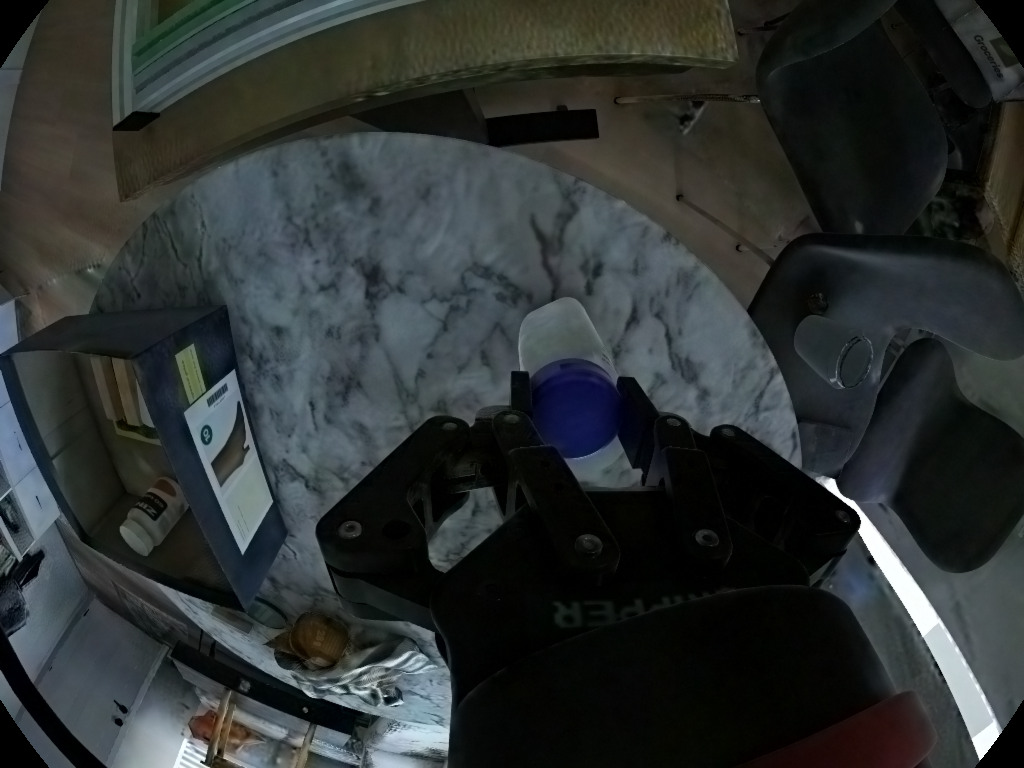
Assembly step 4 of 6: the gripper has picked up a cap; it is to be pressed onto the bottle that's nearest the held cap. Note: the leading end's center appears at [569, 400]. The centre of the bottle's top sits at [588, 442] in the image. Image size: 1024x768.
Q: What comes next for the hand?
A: Shift the cap 0.0036 m to the right and 0.0251 m further from the camera. Then push it straight on.
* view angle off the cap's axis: 29°
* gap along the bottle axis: 0.0028 m
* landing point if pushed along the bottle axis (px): [568, 397]
